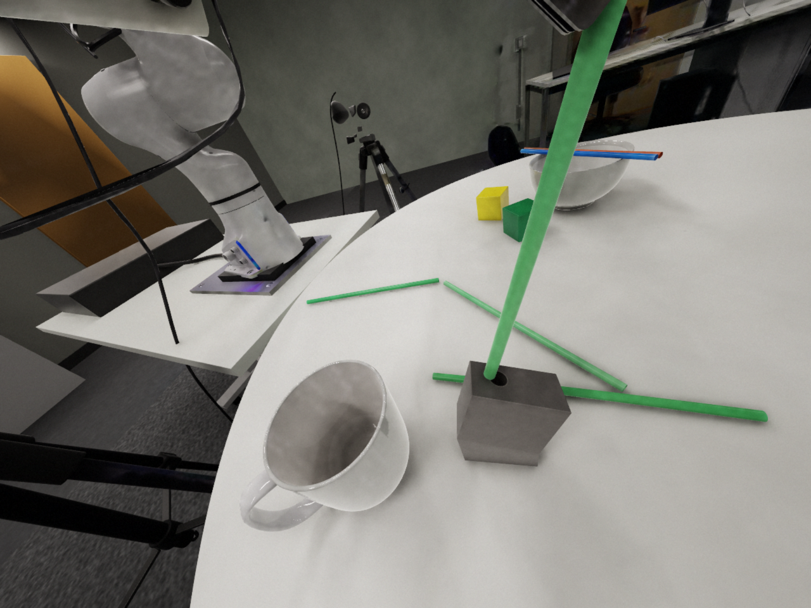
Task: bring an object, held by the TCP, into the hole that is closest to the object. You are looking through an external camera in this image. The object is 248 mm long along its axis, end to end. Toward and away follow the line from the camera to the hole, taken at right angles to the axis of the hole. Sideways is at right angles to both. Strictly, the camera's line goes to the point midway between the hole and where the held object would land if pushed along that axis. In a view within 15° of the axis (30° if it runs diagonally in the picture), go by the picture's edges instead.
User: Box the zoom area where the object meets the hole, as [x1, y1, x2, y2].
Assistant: [450, 330, 550, 430]
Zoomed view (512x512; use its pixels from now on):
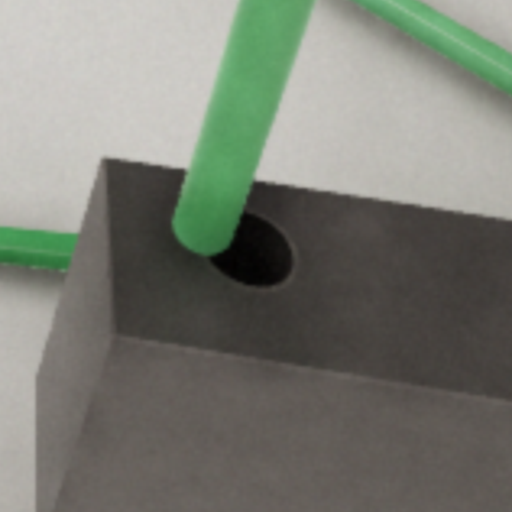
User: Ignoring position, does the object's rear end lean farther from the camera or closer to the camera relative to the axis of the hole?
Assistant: Closer
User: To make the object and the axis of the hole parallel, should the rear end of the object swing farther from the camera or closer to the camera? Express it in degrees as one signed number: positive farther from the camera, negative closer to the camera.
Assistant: 8
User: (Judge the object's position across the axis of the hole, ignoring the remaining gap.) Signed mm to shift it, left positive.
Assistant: -5.8 mm
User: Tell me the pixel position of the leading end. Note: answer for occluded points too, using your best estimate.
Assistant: (202, 228)
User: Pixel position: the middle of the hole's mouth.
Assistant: (246, 247)
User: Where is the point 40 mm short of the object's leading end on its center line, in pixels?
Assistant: (266, 29)
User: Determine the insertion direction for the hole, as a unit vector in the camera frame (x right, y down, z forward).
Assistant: [-0.05, 0.81, 0.59]
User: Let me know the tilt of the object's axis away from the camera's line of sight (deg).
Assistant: 35 deg
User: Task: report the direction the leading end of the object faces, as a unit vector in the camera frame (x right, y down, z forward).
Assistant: [0.05, 0.74, 0.67]
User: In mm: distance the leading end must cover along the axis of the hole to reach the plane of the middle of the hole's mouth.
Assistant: 1.5 mm
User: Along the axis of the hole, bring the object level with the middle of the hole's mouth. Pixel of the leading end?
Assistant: (199, 235)
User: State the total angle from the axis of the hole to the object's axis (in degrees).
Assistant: 8 deg
